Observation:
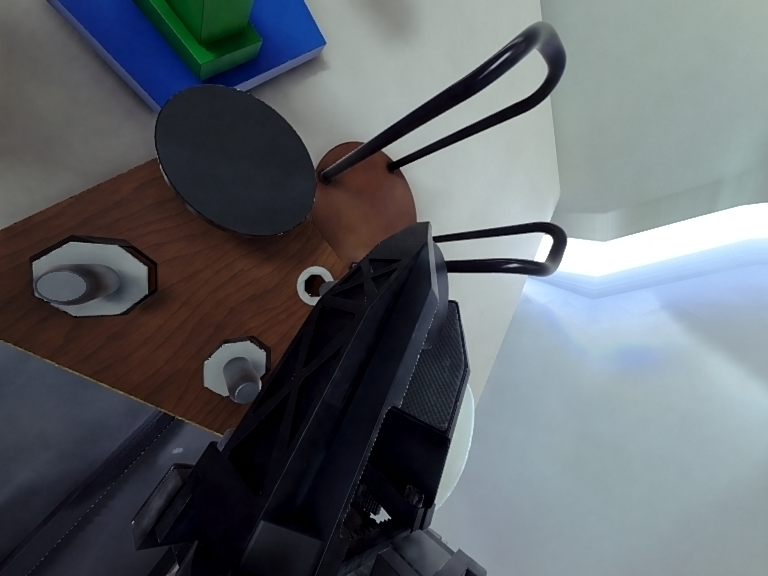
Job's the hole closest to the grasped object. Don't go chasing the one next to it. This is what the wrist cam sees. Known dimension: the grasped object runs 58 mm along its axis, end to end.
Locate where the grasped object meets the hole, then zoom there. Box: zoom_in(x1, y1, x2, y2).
zoom_in(260, 240, 360, 340)
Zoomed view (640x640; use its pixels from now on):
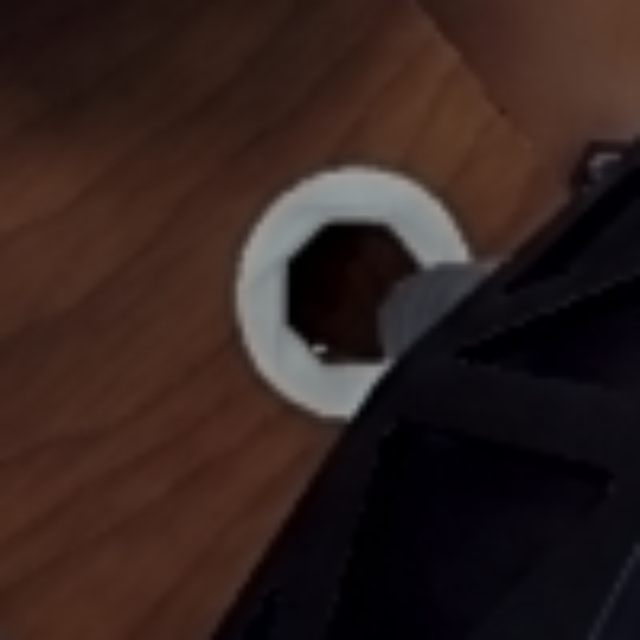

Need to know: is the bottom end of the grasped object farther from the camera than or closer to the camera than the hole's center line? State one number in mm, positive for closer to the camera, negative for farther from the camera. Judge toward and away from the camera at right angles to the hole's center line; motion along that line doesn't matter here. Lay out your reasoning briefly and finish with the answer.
Leading end at [413, 322], hole at [361, 294]
Gap along the axis ≈ 3.9 mm
Pushed straight in, it lands at [390, 319]
Its miss has a component of 32.1 px farther from the camera
Scale that way ≈ 11.45 px/mm
Offset = 32.1 / 11.45 = 2.8 mm
Answer: -2.8

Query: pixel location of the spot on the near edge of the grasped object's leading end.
[372, 317]

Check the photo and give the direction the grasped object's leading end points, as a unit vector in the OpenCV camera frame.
[-0.83, -0.02, 0.56]

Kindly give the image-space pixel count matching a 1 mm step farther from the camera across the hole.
11.6

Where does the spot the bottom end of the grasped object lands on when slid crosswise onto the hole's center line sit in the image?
[383, 296]
